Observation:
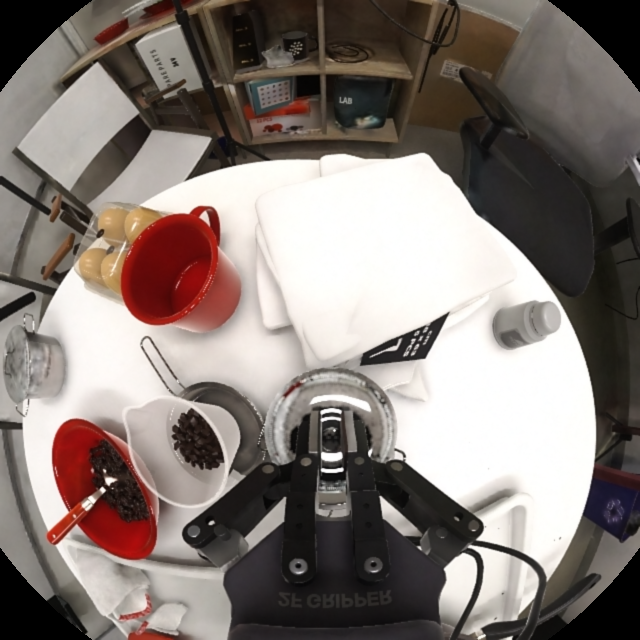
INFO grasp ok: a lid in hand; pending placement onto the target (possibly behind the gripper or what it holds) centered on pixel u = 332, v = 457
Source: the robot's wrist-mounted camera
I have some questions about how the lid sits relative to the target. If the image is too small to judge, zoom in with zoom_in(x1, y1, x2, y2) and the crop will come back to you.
zoom_in(170, 270, 480, 580)
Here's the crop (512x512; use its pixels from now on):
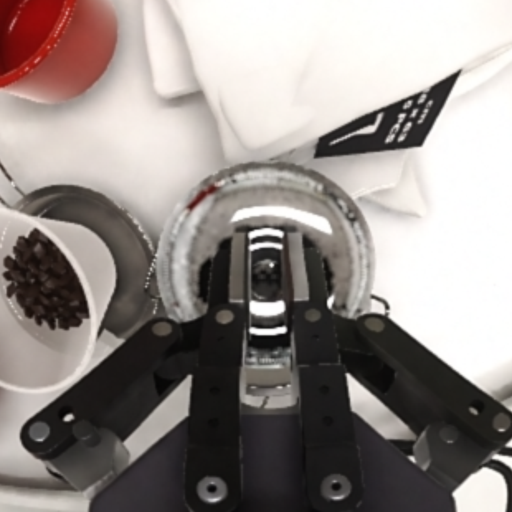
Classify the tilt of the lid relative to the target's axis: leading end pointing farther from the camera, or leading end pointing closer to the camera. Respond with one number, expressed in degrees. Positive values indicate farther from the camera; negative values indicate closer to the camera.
0
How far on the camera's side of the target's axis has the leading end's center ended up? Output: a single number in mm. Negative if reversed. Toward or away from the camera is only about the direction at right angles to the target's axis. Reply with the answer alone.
23.3
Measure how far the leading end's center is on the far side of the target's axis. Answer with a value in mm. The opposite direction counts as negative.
-23.3
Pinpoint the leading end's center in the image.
[266, 269]
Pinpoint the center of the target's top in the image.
[268, 309]
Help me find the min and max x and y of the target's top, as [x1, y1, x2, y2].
[164, 209, 371, 397]
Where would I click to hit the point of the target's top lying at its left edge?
[164, 313]
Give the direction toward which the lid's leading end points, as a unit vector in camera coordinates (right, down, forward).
[0.02, 0.18, 0.98]
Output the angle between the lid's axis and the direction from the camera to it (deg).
14 degrees
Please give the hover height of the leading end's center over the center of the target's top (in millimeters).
15.0 mm
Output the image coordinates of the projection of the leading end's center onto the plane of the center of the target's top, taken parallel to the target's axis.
[265, 262]
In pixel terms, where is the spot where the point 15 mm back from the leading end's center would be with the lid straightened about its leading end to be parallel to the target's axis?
[267, 278]
